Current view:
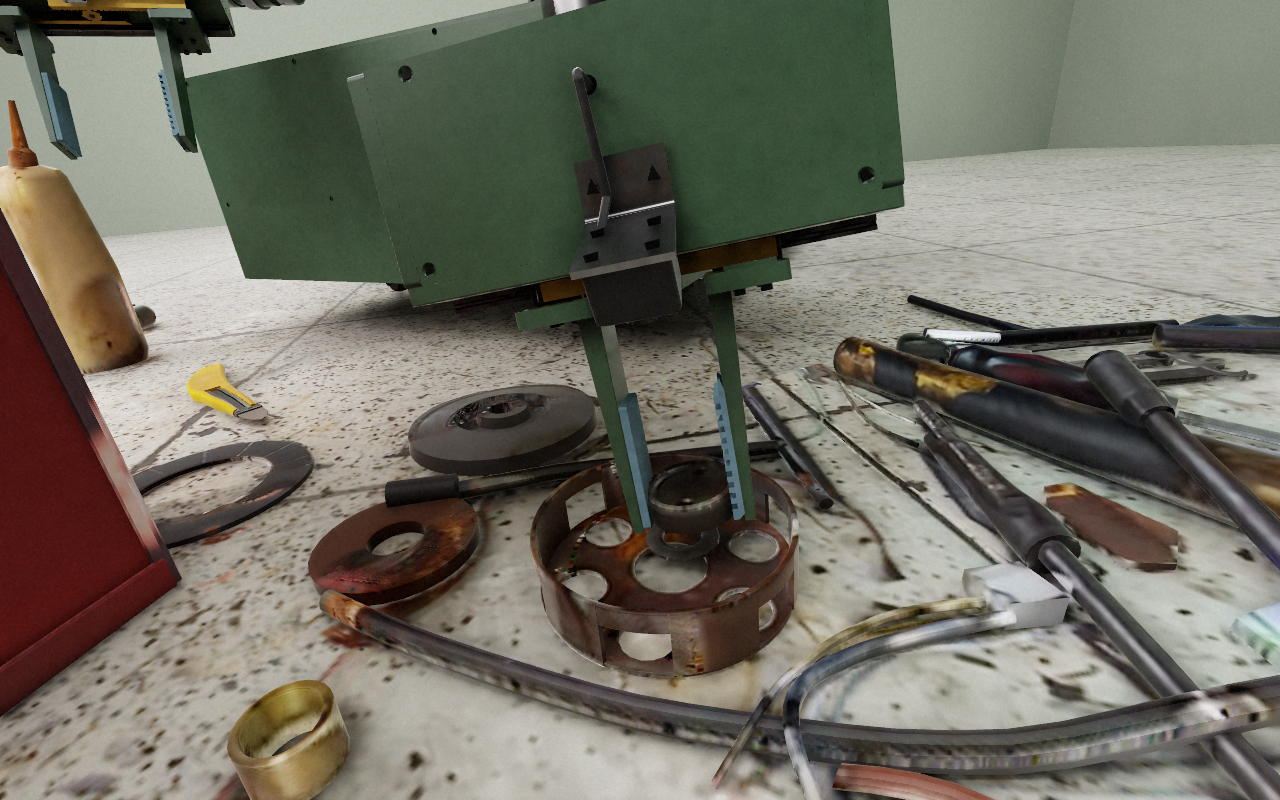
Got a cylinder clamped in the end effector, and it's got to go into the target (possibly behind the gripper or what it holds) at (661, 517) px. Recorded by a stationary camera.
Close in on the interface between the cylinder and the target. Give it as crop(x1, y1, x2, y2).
crop(360, 200, 870, 710)
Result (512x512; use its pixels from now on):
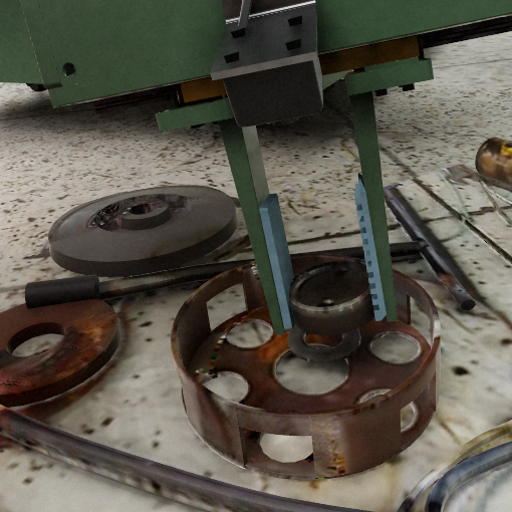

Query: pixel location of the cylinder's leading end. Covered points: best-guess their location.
(336, 308)

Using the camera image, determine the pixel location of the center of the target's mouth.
(303, 319)

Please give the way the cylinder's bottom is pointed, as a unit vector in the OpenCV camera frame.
[0.21, 0.91, 0.35]

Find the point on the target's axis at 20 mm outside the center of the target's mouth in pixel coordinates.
(299, 272)

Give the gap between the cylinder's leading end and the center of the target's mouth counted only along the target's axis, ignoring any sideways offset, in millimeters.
2.5 mm

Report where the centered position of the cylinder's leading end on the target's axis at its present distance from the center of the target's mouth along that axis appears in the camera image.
(302, 313)

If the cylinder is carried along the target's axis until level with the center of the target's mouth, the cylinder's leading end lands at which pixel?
(336, 314)

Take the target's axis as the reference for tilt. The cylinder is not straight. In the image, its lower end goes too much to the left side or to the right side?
right

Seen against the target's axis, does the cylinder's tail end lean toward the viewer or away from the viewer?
Away

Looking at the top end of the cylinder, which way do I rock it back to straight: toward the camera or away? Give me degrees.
Toward the camera, 2°

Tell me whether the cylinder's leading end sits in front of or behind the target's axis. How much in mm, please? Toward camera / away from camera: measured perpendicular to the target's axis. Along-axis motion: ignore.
Behind, 1.9 mm
